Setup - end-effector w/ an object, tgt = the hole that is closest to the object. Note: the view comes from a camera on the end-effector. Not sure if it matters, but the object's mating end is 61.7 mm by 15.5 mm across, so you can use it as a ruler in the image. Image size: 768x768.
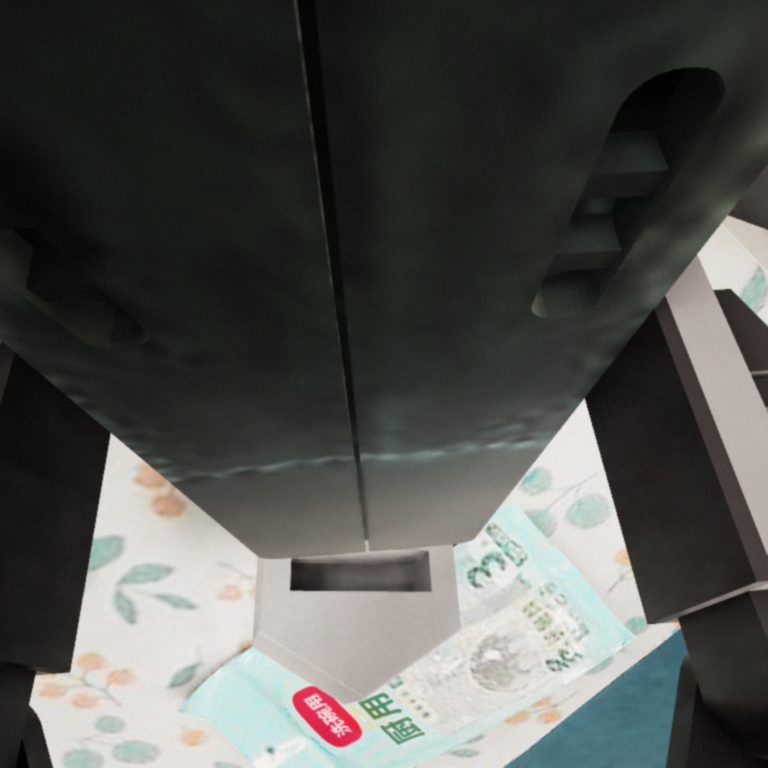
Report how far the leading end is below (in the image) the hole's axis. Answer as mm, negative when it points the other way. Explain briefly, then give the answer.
Leading end at [365, 525], hole at [362, 569]
Gap along the axis ≈ 101.3 mm
Pushed straight in, it lands at [318, 593]
Its miss has a component of 26.3 px down in the image
Scale that way ≈ 2.29 px/mm
Offset = 26.3 / 2.29 = 11.5 mm
So: 11.5
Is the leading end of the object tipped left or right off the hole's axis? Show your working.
Leading end at [365, 525]
50 mm back along its center line: [360, 479]
If it were straight, that would be at [410, 460]
The difference has a component of 48.3 px left
At about 4.3 px/mm, that's 48.3 / 4.3 = 11.2 mm
Its tail end leans asin(11.2 / 50) = 13° that way, so its leading end points right
So: Right
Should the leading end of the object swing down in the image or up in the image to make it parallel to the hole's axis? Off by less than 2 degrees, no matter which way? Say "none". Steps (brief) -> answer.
Leading end at [365, 525]
50 mm back along its center line: [360, 479]
If it were straight, that would be at [410, 460]
The difference has a component of 21.2 px down in the image
At about 4.11 px/mm, that's 21.2 / 4.11 = 5.2 mm
Its tail end leans asin(5.2 / 50) = 6° that way, so its leading end points up in the image
So: Down
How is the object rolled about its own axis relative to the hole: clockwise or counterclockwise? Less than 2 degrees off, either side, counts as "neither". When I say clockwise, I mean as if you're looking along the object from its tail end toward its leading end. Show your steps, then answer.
Across its leading end, its midline runs from [271, 533] to [458, 517]
Matched to the hole, that would run from [271, 527] to [459, 522]
So it's rolled about 3° counterclockwise
So: Counterclockwise
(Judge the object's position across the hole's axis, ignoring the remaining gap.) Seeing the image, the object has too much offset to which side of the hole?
The left
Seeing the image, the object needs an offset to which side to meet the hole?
The right
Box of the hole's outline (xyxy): [289, 547, 431, 591]
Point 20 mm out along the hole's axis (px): [371, 558]
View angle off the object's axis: 12 degrees
